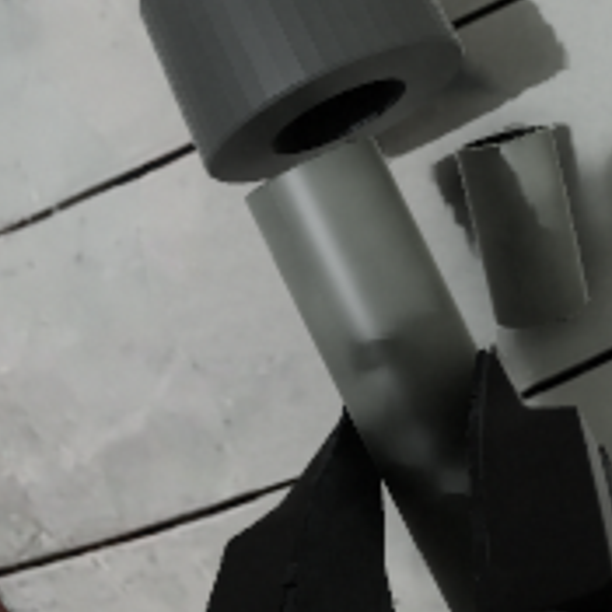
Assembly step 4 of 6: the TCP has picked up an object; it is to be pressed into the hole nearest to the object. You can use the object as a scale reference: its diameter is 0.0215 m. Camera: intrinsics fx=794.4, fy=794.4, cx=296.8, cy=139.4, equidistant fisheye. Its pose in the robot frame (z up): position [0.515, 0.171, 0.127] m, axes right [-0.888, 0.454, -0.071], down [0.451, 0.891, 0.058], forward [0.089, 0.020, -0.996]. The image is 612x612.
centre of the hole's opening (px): [339, 118]
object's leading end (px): [308, 168]
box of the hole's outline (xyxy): [271, 78, 406, 154]
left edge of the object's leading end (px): [244, 199]
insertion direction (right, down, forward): [-0.41, -0.87, 0.27]
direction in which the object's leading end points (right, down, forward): [-0.44, -0.89, 0.15]
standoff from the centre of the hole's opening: 6.0 mm
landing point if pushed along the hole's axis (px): [292, 133]

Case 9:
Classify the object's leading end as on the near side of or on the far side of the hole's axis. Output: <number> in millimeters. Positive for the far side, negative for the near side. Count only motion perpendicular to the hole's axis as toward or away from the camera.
-3.6

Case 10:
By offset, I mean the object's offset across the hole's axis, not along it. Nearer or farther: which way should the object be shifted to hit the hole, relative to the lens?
Farther

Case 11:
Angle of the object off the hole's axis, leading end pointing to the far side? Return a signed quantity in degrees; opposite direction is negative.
-7

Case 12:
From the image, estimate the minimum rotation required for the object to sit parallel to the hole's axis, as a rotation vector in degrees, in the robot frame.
[7, 0, 0]

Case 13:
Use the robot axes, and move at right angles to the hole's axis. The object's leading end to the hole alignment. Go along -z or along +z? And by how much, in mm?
3.9 mm -z

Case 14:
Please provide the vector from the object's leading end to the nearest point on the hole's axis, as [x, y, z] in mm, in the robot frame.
[-7.3, 1.2, -3.9]

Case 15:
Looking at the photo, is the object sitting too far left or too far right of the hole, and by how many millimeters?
Too far left, 7.5 mm

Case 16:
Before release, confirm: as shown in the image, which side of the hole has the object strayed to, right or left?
Left

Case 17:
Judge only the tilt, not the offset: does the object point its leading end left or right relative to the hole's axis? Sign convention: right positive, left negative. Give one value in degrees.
-1

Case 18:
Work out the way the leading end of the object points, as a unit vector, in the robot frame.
[0.00, -0.99, -0.17]

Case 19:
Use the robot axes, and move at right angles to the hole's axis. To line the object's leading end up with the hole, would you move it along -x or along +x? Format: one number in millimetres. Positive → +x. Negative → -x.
-7.3
